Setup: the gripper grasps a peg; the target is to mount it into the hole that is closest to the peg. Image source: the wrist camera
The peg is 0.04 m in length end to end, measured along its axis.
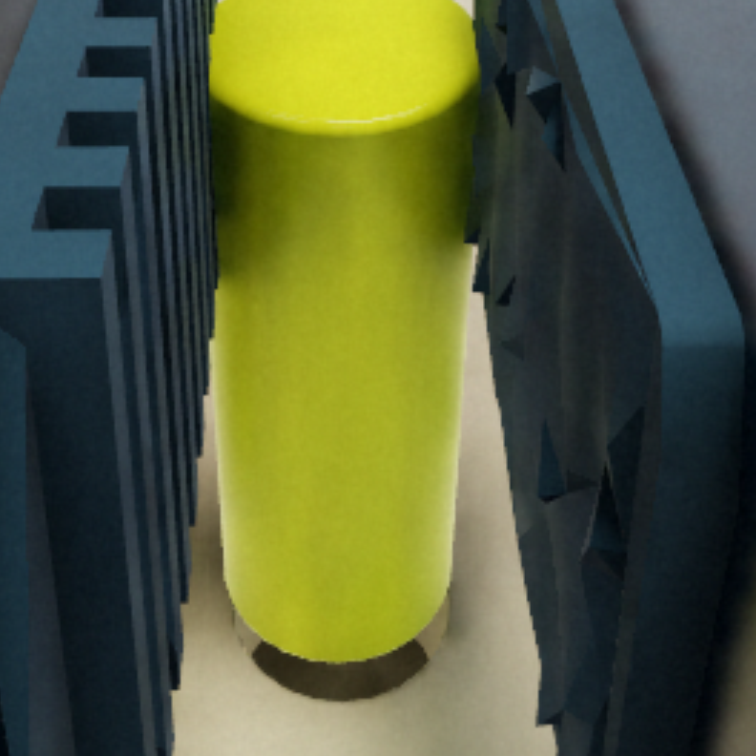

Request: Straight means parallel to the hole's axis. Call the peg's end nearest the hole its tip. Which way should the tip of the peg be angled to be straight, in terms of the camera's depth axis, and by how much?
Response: Away from the camera, 3°
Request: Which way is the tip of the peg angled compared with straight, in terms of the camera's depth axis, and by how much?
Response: Toward the camera, 3°
